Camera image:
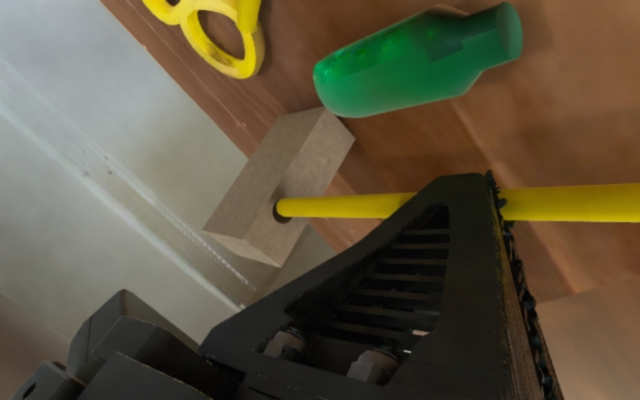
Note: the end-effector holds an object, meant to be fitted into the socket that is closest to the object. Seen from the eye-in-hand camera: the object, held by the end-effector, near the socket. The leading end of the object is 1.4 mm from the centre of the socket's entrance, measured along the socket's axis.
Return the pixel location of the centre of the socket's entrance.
(283, 211)
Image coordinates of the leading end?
(281, 207)
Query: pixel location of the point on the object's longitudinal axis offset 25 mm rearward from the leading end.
(319, 207)
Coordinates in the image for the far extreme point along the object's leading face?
(288, 207)
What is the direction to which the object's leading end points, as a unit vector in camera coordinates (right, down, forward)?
[-0.66, 0.01, 0.75]
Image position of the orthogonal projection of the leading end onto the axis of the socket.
(285, 211)
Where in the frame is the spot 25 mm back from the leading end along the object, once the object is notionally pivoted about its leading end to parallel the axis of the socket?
(317, 210)
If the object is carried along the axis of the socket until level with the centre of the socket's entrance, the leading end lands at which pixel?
(279, 207)
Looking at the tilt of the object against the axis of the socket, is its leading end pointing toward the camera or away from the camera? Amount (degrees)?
3° toward
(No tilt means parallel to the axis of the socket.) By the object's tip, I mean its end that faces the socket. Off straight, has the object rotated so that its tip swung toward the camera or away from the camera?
Toward the camera
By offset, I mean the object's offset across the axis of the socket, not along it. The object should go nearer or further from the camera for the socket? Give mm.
Further, 2.1 mm.
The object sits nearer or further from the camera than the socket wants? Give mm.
Nearer, 2.1 mm.
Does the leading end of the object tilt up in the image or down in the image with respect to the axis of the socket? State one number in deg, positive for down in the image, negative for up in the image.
3
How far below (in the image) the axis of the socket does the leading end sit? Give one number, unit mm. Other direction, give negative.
-1.7
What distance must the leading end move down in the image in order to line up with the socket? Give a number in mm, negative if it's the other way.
1.7
